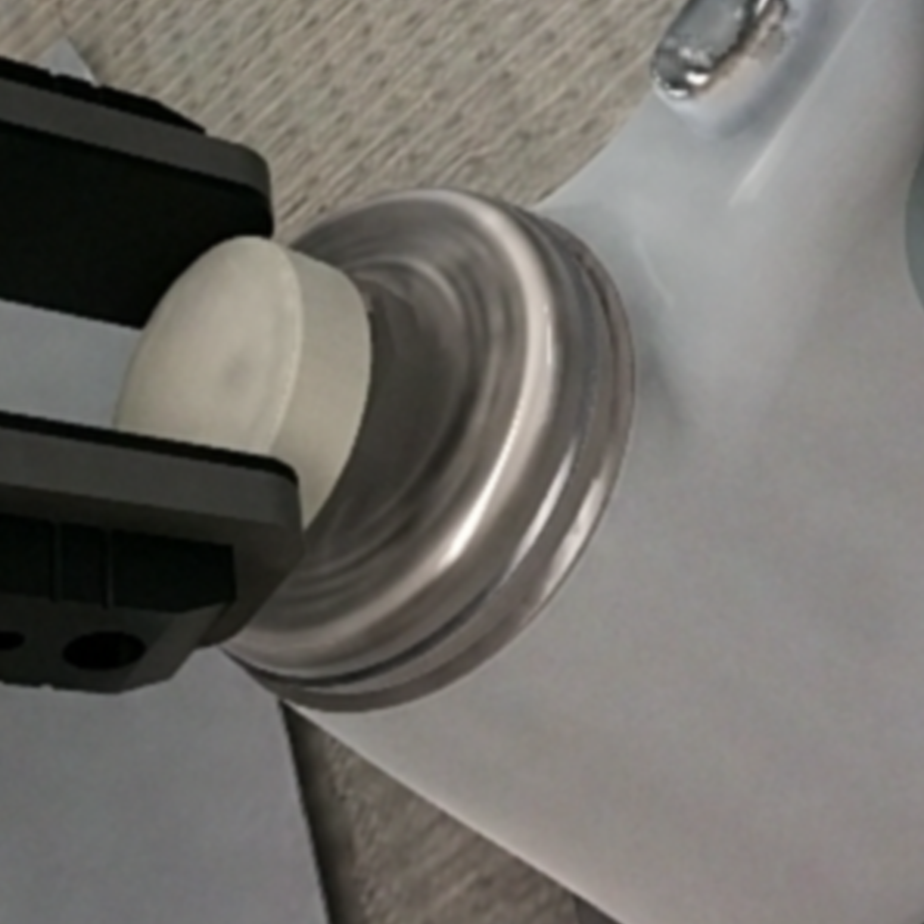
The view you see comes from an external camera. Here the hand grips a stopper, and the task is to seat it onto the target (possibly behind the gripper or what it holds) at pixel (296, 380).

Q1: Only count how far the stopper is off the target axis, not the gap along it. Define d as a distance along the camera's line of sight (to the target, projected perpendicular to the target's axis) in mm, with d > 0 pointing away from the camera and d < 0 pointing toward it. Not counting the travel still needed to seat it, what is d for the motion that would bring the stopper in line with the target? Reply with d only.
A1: 4.3
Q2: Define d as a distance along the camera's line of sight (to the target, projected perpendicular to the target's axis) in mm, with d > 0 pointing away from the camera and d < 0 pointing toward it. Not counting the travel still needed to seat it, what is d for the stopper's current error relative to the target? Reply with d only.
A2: -4.3
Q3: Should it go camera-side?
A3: No.
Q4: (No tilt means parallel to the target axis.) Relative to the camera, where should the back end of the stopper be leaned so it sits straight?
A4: Toward the camera
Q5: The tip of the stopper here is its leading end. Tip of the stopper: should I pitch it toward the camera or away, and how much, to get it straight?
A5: Away, 7.7°
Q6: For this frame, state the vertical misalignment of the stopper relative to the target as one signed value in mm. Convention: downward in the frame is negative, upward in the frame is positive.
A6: -4.1 mm
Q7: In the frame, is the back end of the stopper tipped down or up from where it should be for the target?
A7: down
